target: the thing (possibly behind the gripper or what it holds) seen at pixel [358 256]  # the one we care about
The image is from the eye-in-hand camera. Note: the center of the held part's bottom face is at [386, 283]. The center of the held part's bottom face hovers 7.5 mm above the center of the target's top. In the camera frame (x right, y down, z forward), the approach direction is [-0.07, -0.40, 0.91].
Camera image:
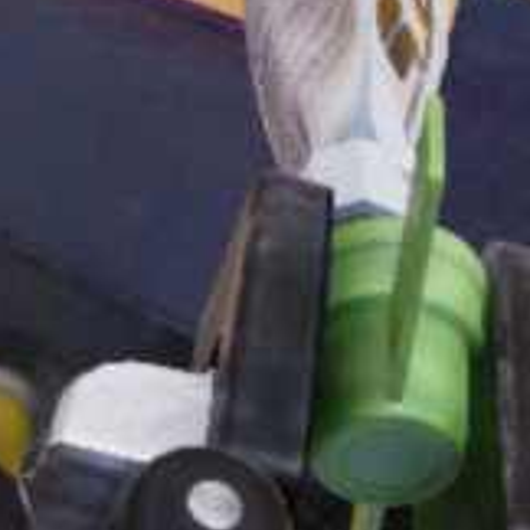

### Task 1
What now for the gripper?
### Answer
Tilt the held part's tail end 3 degrees right and 16 degrees towards the camera, pivoting on its leading end. Shift the held part 2.5 mm left and 1.7 mm away from the camera. Then slide it straight on.
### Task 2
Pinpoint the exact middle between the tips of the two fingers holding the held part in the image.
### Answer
[375, 286]
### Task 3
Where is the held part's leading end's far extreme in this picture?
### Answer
[391, 347]
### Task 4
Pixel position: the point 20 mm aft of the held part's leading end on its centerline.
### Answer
[388, 464]
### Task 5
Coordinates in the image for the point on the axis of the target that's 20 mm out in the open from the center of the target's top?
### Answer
[364, 381]
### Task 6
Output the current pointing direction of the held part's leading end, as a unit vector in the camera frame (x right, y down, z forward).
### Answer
[-0.04, -0.64, 0.77]
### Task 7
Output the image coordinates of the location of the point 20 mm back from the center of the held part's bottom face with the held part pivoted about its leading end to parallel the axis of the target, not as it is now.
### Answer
[396, 416]
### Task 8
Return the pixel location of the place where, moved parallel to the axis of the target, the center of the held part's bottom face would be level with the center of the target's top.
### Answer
[383, 239]
